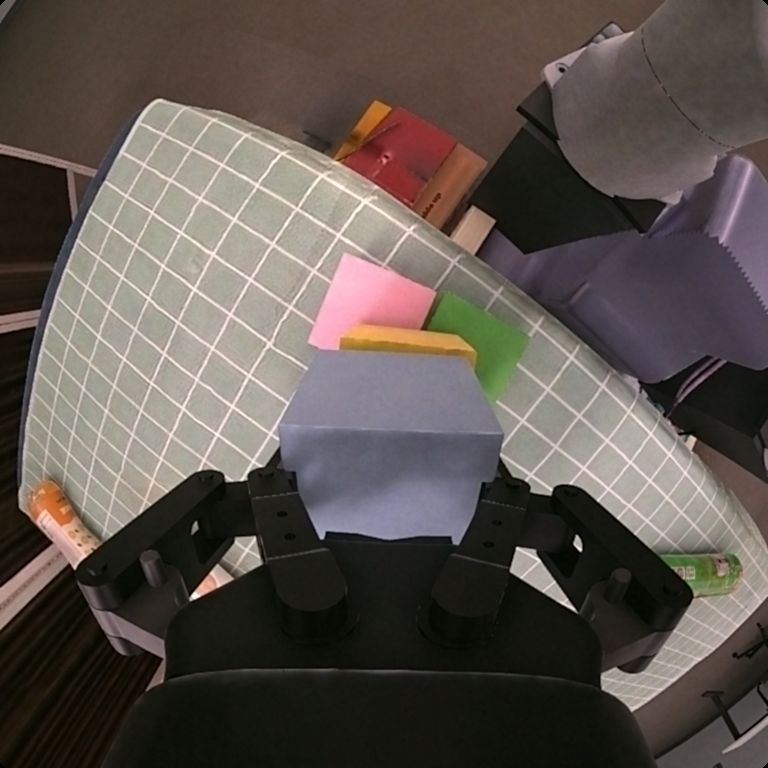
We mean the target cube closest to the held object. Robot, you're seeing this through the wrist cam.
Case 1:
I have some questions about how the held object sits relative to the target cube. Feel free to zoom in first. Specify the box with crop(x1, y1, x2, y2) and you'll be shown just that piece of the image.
crop(270, 260, 530, 520)
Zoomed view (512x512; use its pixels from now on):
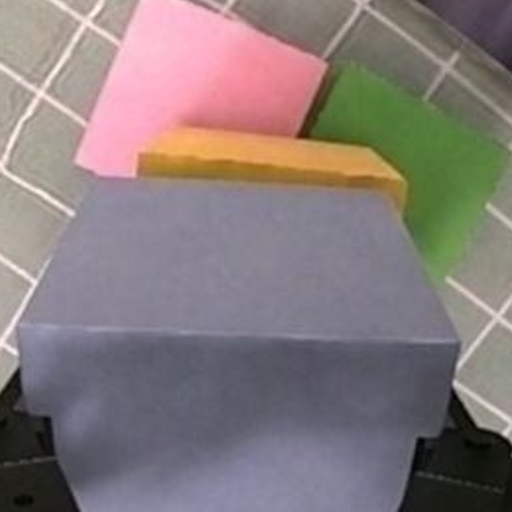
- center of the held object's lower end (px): (236, 309)
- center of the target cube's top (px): (258, 296)
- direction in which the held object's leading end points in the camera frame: [0.03, -0.41, 0.91]
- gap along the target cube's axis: 9.0 mm
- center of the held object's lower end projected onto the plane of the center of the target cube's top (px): (237, 298)
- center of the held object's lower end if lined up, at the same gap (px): (258, 307)

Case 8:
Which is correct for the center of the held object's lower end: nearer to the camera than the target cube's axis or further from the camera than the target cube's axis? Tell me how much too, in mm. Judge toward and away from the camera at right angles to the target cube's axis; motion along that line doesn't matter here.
0.8 mm further

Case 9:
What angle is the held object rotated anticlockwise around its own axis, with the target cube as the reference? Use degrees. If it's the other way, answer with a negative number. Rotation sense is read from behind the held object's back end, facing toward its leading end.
+3

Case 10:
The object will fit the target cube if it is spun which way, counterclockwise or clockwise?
clockwise

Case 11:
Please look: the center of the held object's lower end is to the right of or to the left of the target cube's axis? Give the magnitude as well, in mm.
5.4 mm left

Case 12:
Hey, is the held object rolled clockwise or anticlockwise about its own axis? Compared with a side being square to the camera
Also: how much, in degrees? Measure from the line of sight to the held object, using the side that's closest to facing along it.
1 deg clockwise

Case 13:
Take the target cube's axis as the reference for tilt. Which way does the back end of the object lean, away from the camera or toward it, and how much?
Away from the camera, 10 degrees.

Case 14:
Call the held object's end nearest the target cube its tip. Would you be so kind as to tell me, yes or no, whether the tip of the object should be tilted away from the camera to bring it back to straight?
Yes

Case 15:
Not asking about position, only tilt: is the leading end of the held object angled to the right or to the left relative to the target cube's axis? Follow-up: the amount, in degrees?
2 deg left
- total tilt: 10 deg
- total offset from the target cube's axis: 5.5 mm
